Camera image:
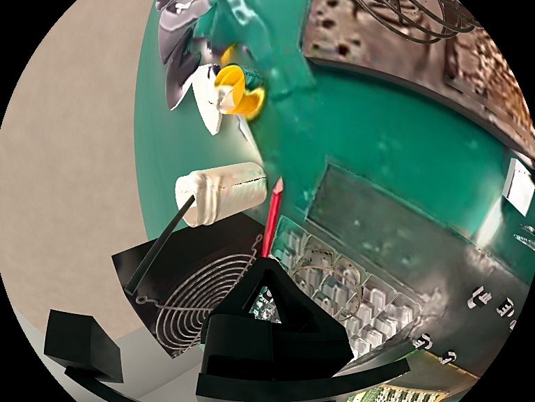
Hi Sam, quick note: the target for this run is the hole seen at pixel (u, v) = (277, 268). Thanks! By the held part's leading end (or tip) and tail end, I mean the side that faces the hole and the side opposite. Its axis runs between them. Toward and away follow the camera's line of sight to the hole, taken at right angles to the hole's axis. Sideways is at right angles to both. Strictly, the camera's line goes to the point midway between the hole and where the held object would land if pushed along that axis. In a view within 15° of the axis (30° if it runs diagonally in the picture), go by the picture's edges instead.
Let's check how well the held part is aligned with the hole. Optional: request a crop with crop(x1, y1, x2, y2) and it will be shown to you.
crop(240, 200, 340, 300)
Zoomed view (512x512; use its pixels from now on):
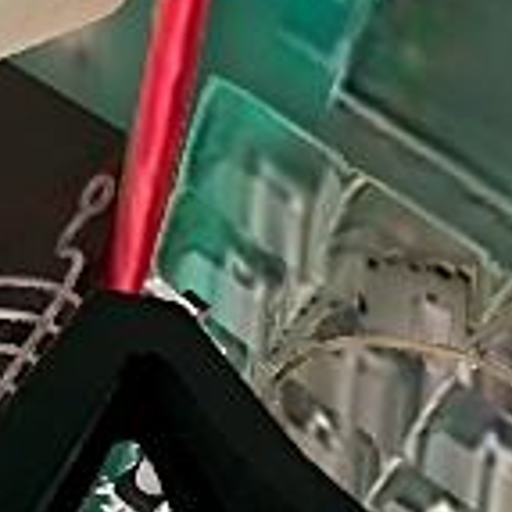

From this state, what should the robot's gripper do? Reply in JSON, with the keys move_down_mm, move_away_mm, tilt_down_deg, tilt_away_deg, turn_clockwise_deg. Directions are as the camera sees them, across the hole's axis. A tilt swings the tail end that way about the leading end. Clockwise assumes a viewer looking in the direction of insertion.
{"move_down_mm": 4.4, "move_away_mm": 9.2, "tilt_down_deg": 3, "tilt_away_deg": 7, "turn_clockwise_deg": 0}

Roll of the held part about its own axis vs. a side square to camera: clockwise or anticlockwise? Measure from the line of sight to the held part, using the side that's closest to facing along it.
anticlockwise

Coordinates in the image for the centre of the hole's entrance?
(193, 351)

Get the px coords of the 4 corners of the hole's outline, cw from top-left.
(152, 272), (265, 358), (232, 426), (129, 344)

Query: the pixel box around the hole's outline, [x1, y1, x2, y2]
[129, 272, 265, 426]

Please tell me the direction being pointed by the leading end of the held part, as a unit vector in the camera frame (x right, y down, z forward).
[0.62, -0.13, 0.77]

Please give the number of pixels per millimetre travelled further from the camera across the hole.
3.8

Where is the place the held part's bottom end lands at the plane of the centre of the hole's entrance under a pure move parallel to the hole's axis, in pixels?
(204, 307)

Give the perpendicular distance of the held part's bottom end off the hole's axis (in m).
0.010 m
